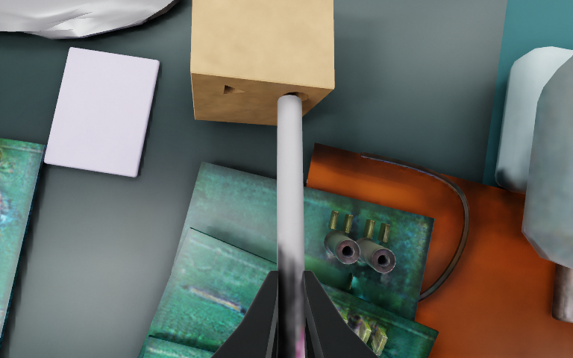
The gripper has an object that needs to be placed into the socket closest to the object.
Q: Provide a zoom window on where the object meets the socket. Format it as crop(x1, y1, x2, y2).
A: crop(200, 60, 340, 200)
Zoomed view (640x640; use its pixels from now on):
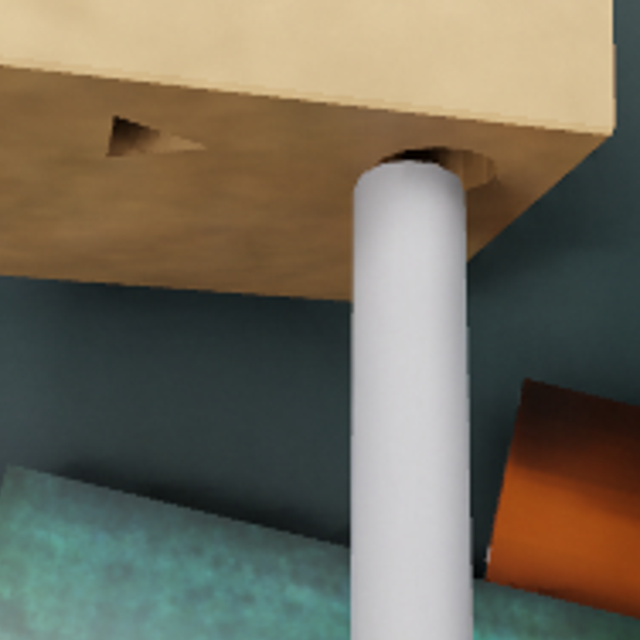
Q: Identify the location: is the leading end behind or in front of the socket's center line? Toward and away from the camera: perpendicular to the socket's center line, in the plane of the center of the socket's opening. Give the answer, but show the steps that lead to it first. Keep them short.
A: Leading end at [408, 184], socket at [435, 171]
Gap along the axis ≈ 1.9 mm
Pushed straight in, it lands at [408, 163]
Its miss has a component of 7.4 px toward the viewer
Scale that way ≈ 4.02 px/mm
Offset = 7.4 / 4.02 = 1.8 mm
Answer: in front
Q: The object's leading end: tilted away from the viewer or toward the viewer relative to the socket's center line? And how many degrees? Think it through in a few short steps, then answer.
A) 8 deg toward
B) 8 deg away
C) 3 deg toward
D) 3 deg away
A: If it were straight, the object would be seen about 70° from end-on
It's seen about 62° from end-on
Its tail end leans 70 - 62 = 8° toward the viewer, so its leading end points away from the viewer
Answer: B
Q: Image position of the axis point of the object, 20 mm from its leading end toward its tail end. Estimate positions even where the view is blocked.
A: [410, 395]
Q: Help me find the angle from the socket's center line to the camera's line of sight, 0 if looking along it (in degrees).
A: 70 deg
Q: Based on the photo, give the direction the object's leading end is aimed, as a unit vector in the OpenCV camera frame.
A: [0.00, -0.97, 0.23]
